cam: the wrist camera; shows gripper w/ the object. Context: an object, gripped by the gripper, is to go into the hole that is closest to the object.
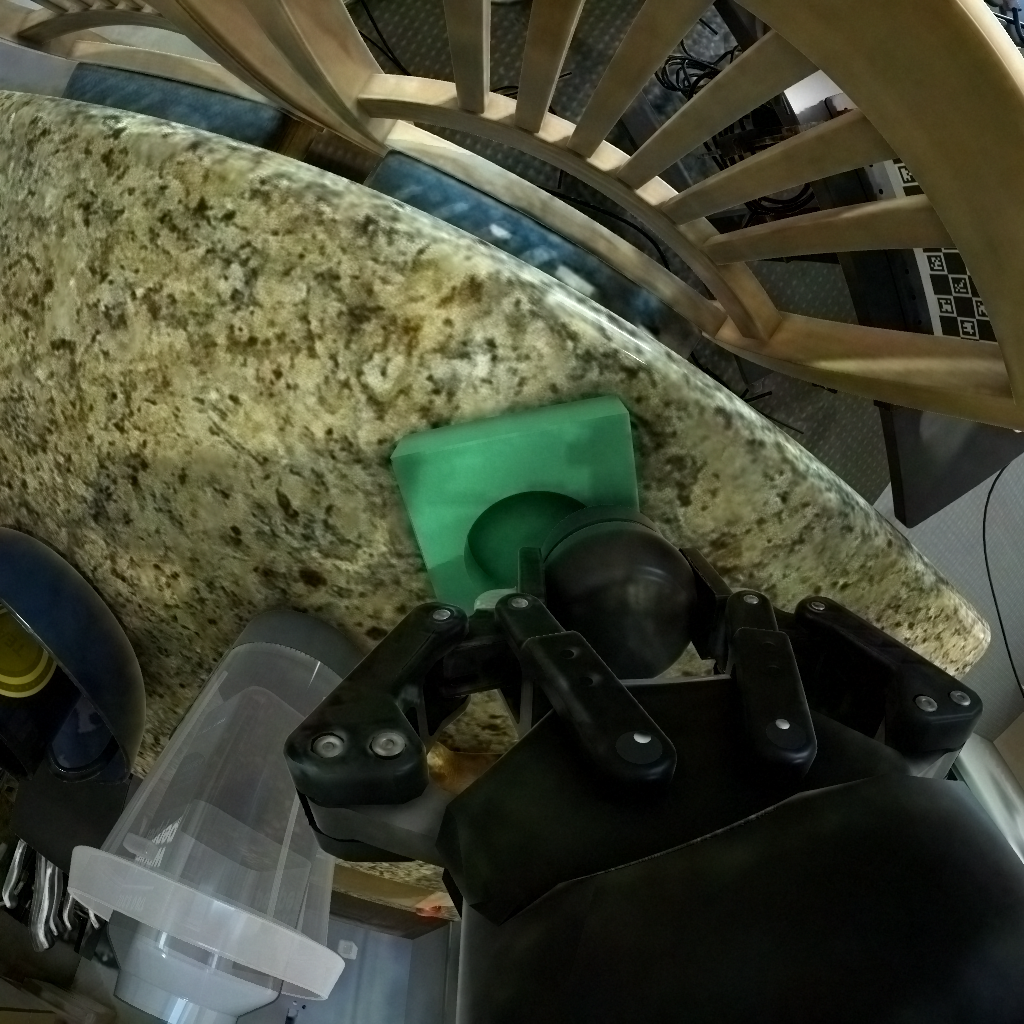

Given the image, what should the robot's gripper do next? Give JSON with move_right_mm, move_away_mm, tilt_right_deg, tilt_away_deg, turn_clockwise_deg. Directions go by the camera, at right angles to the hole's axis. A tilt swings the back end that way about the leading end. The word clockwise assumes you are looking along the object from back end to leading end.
{"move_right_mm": -22.8, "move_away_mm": -4.7, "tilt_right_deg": -1, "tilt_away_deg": 5, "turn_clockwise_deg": 0}
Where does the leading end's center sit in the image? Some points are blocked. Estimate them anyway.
(603, 565)
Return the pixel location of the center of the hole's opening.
(537, 557)
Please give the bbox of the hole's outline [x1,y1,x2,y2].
[464, 491, 610, 614]
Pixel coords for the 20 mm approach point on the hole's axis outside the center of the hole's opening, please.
(540, 591)
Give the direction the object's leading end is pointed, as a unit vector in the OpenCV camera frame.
[0.01, -0.39, 0.92]
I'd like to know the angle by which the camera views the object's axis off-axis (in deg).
30 deg
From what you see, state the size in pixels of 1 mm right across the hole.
2.8
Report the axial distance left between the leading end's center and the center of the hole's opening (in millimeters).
5 mm
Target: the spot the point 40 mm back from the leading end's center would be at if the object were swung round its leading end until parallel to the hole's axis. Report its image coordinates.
(622, 640)
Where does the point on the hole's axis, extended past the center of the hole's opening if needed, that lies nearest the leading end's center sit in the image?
(538, 565)
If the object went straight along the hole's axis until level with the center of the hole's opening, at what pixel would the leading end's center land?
(601, 557)
